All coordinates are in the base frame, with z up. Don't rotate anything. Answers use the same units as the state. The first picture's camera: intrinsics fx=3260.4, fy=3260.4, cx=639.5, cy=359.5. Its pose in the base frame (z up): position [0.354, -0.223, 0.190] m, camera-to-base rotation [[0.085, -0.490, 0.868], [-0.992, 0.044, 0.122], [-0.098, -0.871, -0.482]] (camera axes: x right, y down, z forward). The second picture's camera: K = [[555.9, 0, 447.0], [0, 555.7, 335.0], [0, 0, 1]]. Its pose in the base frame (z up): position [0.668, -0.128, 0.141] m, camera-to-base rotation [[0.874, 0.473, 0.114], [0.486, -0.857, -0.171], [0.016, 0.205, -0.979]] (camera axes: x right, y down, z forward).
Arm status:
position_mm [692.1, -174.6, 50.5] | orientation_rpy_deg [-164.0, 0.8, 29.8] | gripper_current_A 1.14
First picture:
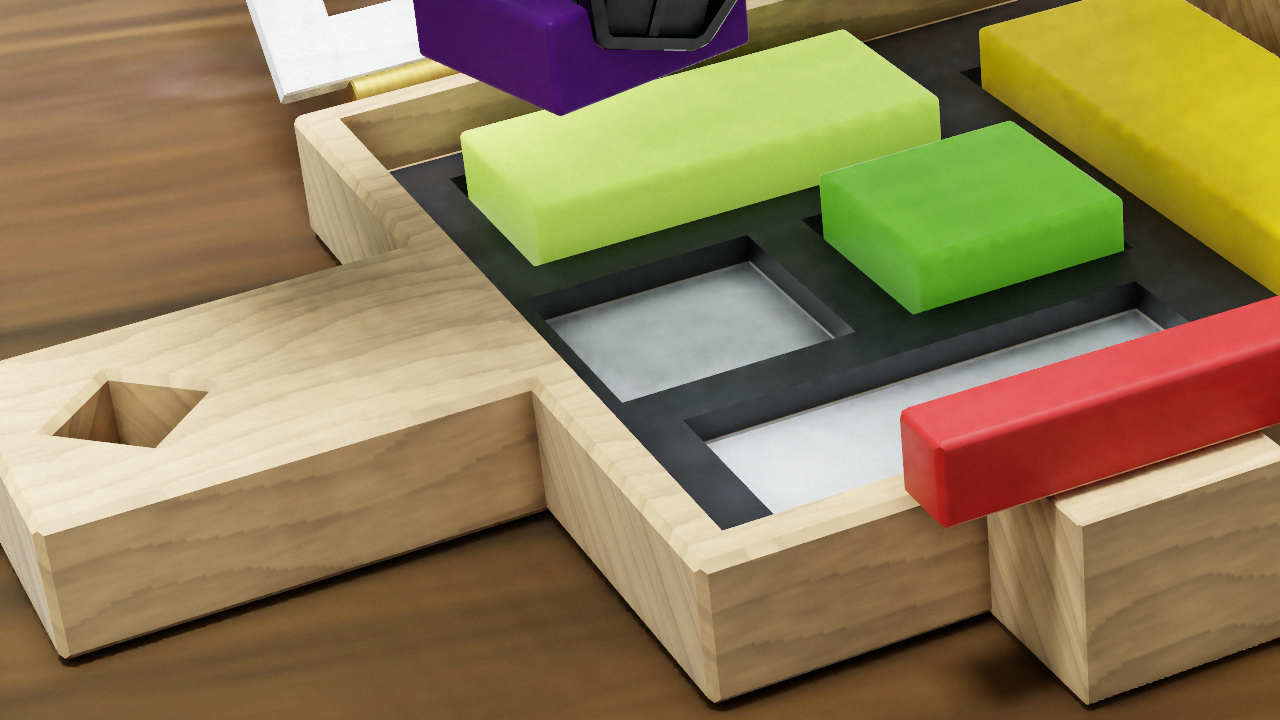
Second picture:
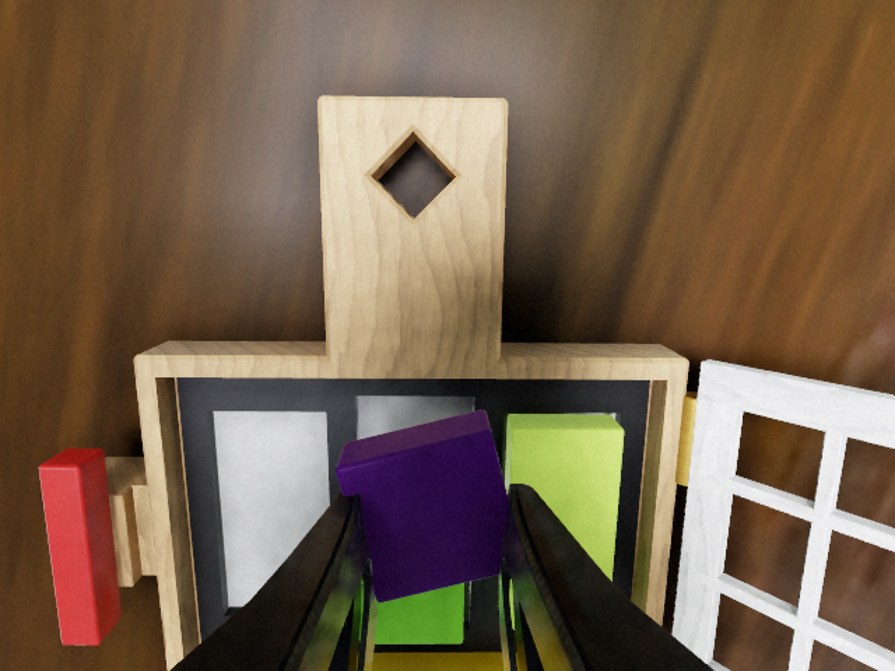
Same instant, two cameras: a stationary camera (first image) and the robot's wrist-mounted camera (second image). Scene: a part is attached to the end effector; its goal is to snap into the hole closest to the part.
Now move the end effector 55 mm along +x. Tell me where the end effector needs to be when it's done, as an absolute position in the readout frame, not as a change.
[747.1, -174.6, 50.5]
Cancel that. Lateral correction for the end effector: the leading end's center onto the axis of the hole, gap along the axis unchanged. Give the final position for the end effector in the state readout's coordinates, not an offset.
[691.6, -183.3, 50.5]
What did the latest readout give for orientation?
[-164.0, 0.8, 29.8]
